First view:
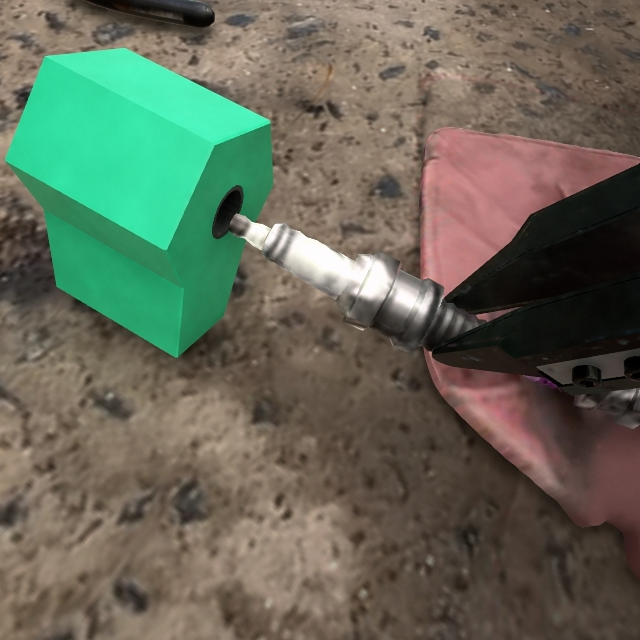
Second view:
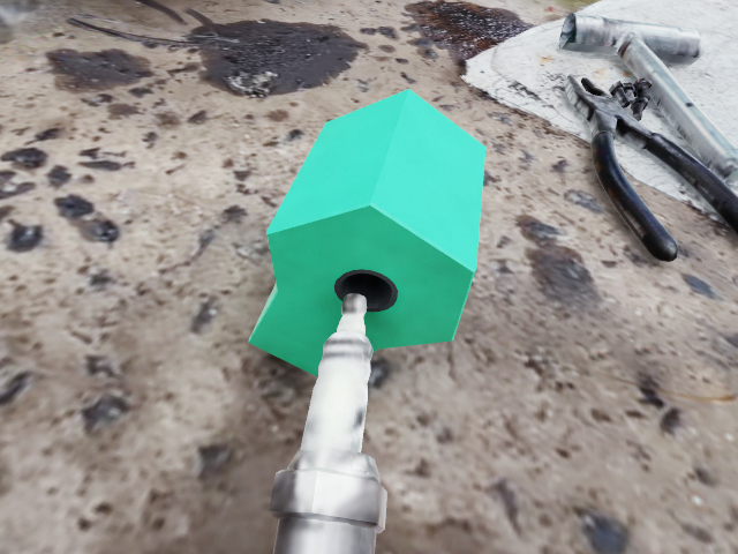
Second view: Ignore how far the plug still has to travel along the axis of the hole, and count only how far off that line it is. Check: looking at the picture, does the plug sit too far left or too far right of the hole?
Too far left
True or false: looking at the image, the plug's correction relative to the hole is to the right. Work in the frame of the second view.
True
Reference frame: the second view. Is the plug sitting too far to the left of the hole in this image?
Yes
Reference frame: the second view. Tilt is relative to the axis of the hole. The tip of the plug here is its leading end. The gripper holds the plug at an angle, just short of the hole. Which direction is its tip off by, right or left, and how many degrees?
Left, 7 degrees
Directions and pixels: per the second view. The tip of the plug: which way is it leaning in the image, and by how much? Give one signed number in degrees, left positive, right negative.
7°
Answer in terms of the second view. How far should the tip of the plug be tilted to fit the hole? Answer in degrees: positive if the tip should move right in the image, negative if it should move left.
+7°
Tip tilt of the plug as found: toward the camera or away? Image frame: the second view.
As found, the tip is tilted 7° toward the camera.
